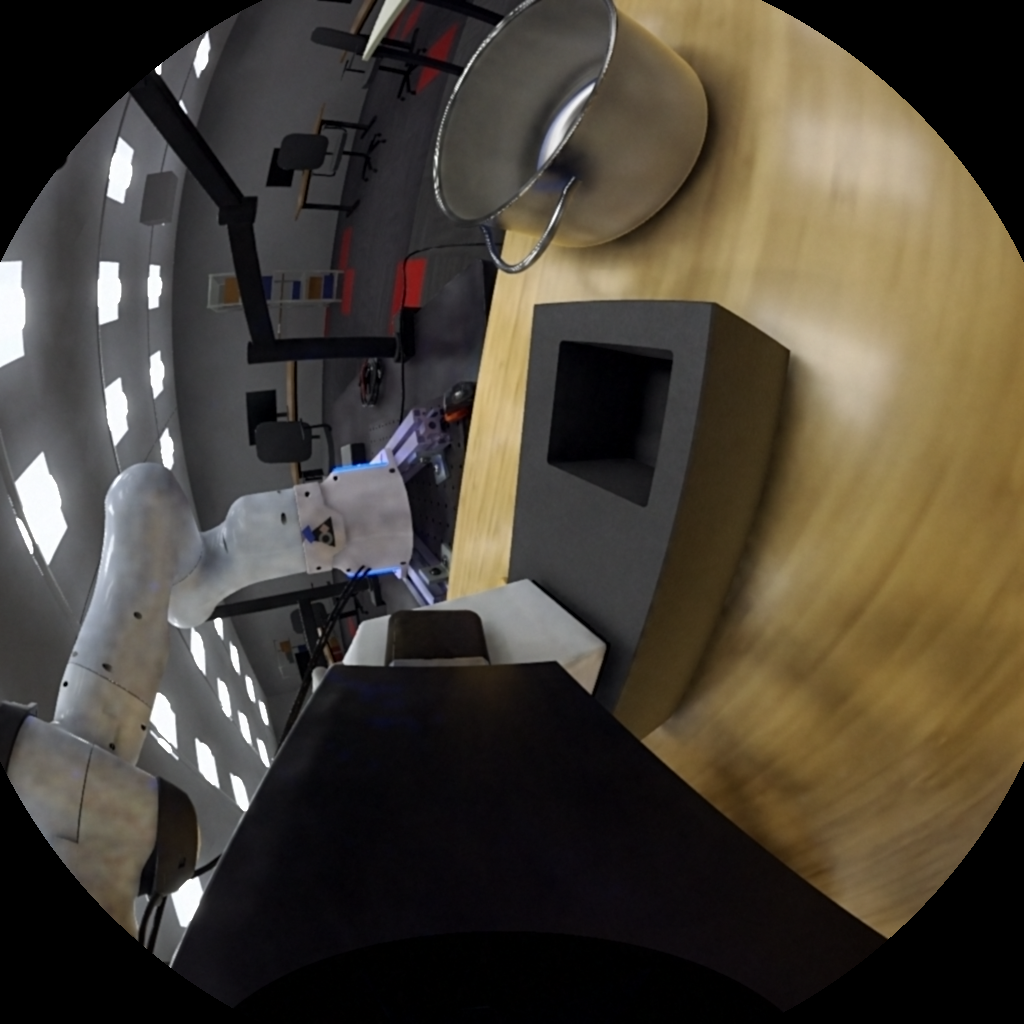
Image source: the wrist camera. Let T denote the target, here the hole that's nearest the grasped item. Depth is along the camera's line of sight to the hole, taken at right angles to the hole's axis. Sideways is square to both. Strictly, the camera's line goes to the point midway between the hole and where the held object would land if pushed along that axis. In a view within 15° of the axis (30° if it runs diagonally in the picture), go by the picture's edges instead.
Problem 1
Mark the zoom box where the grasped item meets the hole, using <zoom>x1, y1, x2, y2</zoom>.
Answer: <zoom>470, 440, 780, 750</zoom>
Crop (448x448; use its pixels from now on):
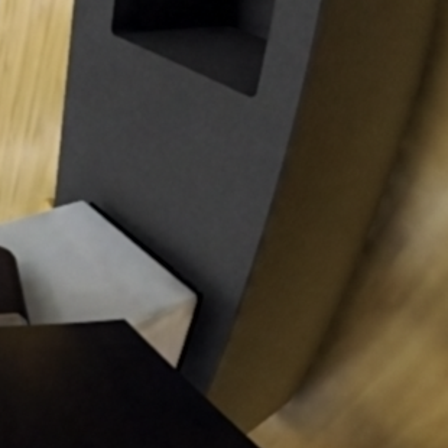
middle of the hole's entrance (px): x=128, y=305
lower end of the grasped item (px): x=122, y=306
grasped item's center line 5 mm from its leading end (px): x=103, y=315
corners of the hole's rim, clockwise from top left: x=89, y=199, x=204, y=292, x=167, y=407, x=74, y=312
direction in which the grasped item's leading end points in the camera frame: [0.84, -0.14, 0.53]
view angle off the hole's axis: 57°
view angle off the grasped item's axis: 58°
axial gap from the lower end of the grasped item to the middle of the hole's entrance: 5 mm
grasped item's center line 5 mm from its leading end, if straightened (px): x=103, y=315
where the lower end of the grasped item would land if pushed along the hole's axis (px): x=139, y=299
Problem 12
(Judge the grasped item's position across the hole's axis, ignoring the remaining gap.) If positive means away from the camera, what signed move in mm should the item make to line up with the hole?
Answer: +5 mm
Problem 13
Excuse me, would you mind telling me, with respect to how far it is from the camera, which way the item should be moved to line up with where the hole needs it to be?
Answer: Farther from the camera
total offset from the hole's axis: 5 mm
